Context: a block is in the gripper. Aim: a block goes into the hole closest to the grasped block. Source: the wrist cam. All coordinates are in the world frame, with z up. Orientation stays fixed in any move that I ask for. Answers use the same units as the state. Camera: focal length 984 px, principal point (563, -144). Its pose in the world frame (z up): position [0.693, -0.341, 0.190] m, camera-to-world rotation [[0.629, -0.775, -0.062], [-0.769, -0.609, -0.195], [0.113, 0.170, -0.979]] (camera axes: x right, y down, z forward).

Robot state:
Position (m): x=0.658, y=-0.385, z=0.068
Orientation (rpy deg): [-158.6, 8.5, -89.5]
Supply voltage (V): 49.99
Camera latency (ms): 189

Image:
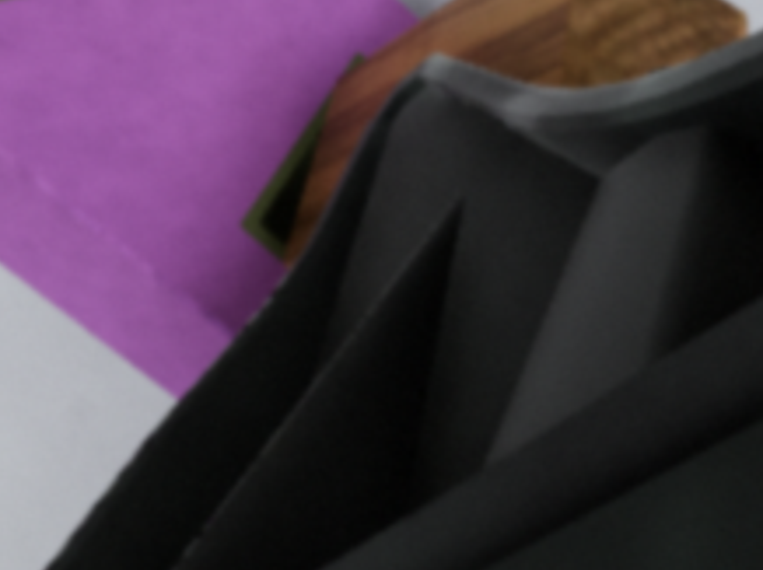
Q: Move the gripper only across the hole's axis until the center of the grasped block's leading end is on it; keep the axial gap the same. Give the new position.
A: x=0.658, y=-0.385, z=0.068
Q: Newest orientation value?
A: [-158.6, 8.5, -89.5]
